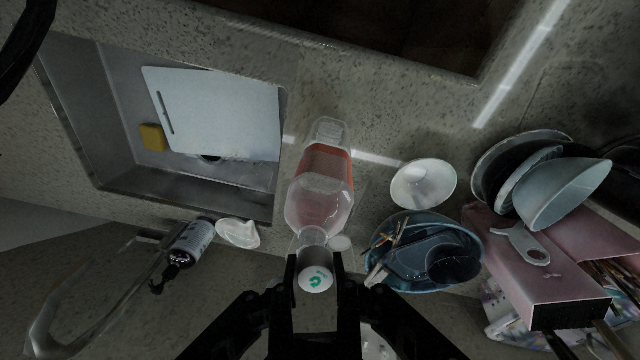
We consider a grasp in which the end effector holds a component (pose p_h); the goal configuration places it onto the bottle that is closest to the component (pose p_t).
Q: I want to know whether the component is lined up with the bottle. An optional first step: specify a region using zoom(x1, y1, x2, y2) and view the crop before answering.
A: zoom(260, 210, 360, 310)
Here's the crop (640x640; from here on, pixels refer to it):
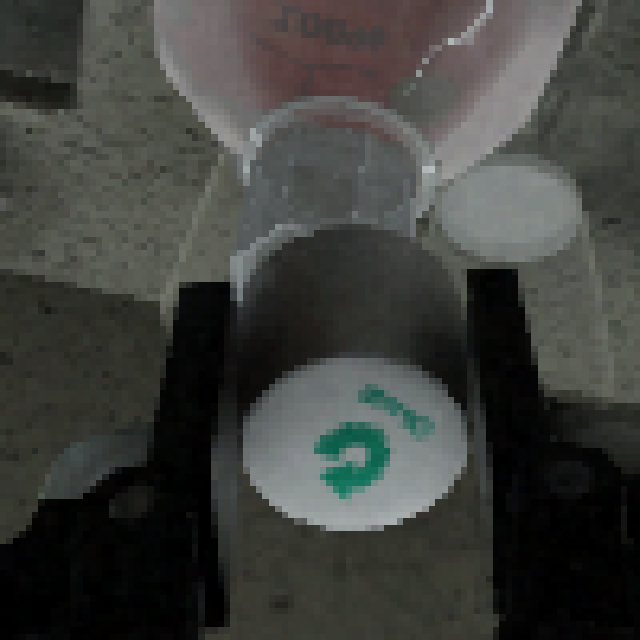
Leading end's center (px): (350, 318)
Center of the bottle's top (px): (319, 286)
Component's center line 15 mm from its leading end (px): (351, 397)
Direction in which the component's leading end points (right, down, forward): [-0.03, -0.34, 0.94]
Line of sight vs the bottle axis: 54°
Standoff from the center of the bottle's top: 6 mm
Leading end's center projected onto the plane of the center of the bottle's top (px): (354, 286)
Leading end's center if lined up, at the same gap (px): (314, 318)
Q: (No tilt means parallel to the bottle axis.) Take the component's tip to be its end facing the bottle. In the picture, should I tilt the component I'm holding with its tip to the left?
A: No
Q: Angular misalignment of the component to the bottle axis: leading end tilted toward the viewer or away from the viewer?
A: Away
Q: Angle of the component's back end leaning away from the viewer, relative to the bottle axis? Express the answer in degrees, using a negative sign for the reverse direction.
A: -14
